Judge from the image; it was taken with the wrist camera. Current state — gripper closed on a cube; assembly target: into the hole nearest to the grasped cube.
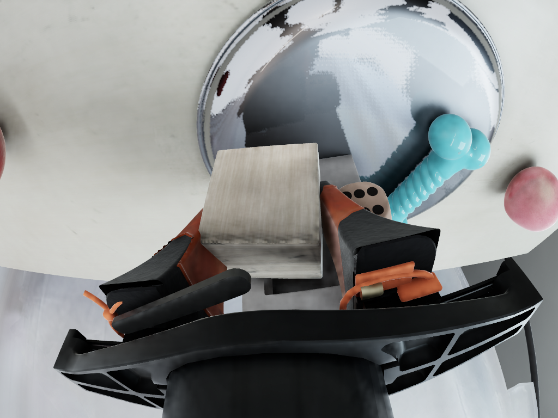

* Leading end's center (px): (279, 236)
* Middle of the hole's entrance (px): (307, 245)
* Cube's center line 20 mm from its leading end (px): (272, 220)
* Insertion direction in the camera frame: [0.18, 0.57, 0.80]
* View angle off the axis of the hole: 27°
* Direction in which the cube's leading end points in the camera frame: [0.17, 0.50, 0.85]
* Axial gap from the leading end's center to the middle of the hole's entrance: 4.3 mm
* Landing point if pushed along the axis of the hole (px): (280, 240)
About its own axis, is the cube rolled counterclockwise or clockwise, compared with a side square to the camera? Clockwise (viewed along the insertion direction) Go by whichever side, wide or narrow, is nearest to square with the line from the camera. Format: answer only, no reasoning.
Clockwise
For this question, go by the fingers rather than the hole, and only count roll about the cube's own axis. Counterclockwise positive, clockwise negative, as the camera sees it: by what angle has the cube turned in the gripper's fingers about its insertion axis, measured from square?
-11°
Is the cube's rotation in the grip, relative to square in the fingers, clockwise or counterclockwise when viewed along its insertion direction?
Clockwise
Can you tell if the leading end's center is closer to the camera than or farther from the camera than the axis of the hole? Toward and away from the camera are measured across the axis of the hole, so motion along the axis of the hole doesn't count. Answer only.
Farther
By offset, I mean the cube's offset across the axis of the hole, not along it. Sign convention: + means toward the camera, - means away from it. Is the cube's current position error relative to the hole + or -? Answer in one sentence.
The error is -.
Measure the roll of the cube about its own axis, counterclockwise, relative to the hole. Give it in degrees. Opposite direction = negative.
-8
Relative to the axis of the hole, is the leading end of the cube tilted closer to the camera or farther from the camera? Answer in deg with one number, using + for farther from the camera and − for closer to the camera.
4
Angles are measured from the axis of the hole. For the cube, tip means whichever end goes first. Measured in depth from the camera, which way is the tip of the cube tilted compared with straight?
Away from the camera
